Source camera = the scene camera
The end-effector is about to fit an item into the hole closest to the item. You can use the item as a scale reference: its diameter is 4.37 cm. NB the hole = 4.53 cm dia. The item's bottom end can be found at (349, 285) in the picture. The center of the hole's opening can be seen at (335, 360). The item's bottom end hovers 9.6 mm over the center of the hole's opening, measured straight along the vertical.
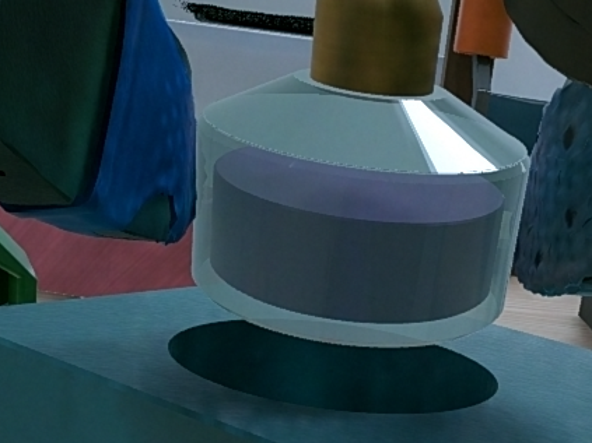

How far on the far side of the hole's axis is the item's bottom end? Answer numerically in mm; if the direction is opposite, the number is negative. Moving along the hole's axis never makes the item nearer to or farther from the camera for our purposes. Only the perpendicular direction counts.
+5

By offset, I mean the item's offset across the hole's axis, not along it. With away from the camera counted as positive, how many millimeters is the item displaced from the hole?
5 mm

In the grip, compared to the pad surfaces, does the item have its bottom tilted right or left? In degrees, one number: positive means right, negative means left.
0

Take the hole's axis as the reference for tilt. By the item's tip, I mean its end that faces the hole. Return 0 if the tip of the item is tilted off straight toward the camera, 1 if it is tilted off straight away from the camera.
1

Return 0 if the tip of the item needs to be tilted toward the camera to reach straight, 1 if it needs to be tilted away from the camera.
0

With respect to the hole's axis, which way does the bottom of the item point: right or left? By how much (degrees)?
right, 1°

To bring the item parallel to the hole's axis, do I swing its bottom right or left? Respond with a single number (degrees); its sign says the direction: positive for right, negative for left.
-1

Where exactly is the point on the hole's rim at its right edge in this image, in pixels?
(497, 380)

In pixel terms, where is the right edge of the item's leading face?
(503, 303)

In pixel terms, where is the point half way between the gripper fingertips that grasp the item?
(353, 232)

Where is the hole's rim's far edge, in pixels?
(340, 323)

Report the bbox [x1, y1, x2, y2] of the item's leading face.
[191, 235, 503, 350]

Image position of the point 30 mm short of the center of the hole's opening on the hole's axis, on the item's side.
(363, 138)

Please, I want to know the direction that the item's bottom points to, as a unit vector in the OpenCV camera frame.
[-0.13, 0.89, 0.45]

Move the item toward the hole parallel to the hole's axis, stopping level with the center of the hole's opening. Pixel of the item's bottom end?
(341, 350)

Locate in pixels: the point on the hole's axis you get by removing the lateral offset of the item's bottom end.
(344, 292)
